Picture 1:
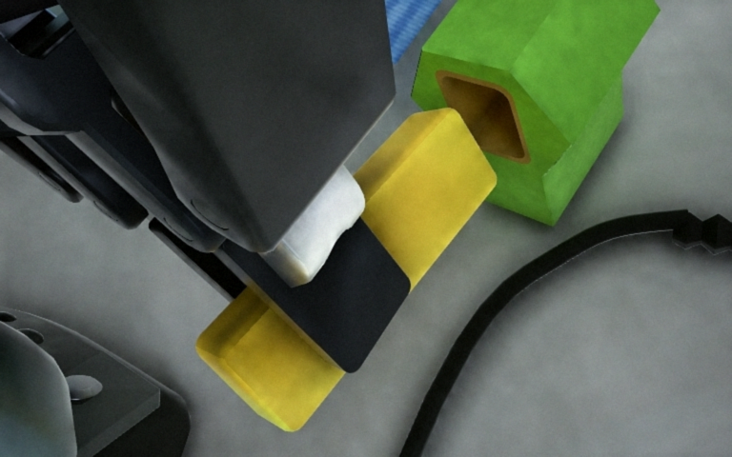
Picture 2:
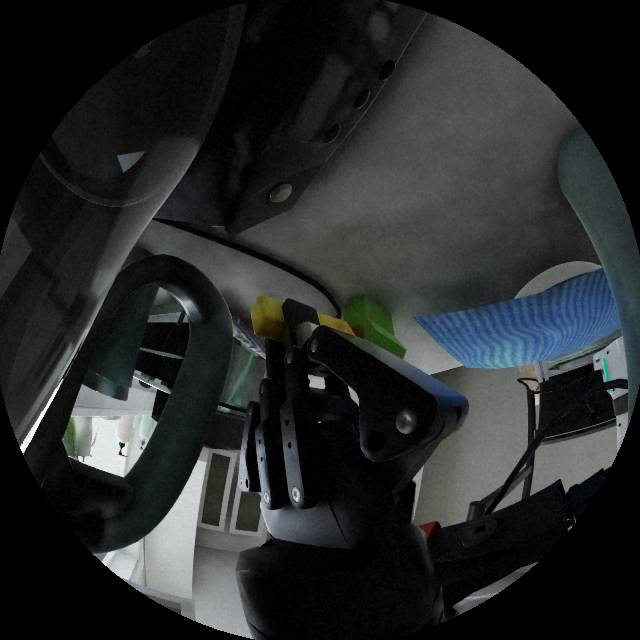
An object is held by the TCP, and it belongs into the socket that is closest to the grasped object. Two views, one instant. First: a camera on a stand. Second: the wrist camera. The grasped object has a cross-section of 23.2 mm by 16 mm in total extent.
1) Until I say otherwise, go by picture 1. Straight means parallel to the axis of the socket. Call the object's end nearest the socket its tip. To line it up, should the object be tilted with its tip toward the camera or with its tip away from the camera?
Tilt it 11° with its tip toward the camera.
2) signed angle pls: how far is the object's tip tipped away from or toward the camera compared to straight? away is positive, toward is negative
+11°
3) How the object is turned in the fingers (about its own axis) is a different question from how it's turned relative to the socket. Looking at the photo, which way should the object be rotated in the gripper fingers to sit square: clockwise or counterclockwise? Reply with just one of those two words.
clockwise
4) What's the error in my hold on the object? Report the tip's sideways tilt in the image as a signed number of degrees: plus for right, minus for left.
5°
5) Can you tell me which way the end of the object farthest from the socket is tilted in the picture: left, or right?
Left
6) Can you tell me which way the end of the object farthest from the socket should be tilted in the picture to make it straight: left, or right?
Right
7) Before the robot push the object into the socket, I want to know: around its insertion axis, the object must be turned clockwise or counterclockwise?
Clockwise
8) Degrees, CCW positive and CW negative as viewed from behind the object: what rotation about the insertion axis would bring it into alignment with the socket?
-25°
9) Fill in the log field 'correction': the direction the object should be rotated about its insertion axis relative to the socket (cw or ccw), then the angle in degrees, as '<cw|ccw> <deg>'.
cw 25
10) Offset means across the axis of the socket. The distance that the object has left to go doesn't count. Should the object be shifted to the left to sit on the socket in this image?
No
